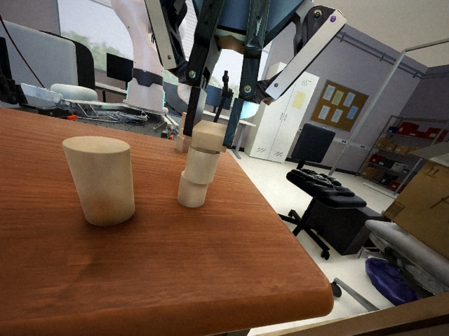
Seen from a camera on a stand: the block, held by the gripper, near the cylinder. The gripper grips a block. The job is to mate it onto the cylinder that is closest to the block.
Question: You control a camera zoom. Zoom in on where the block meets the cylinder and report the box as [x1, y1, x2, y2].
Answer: [160, 80, 260, 180]
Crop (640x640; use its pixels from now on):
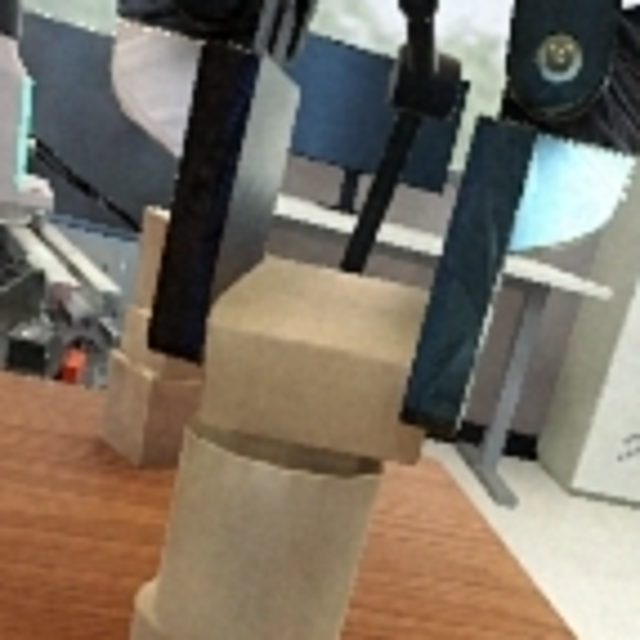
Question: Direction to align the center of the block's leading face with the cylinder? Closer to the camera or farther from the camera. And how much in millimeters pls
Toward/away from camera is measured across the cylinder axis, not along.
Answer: Unclear from this view: probably between 9.0 mm closer and 2.0 mm farther. I'd look again from closer, or from another side.
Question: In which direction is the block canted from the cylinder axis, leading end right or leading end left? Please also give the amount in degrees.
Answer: right, 3°
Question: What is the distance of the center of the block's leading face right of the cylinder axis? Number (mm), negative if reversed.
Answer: 2.6
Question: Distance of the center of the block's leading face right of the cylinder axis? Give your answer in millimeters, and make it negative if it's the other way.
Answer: 2.6
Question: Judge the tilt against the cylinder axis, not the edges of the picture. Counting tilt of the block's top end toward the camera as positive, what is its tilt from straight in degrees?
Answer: 14°
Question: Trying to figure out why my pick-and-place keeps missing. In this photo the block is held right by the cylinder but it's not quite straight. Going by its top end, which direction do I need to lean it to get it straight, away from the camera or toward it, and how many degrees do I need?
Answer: Away from the camera, 14°
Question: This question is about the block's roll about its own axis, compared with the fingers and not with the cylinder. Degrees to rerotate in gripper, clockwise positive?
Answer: +10°
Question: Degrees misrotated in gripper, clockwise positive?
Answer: -10°
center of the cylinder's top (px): [289, 440]
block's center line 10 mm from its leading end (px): [327, 335]
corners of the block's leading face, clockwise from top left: [229, 340], [418, 378], [417, 469], [193, 426]
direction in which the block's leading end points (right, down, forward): [-0.21, 0.80, 0.56]
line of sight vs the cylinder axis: 75°
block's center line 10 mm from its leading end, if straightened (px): [332, 331]
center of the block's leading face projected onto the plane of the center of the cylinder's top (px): [307, 441]
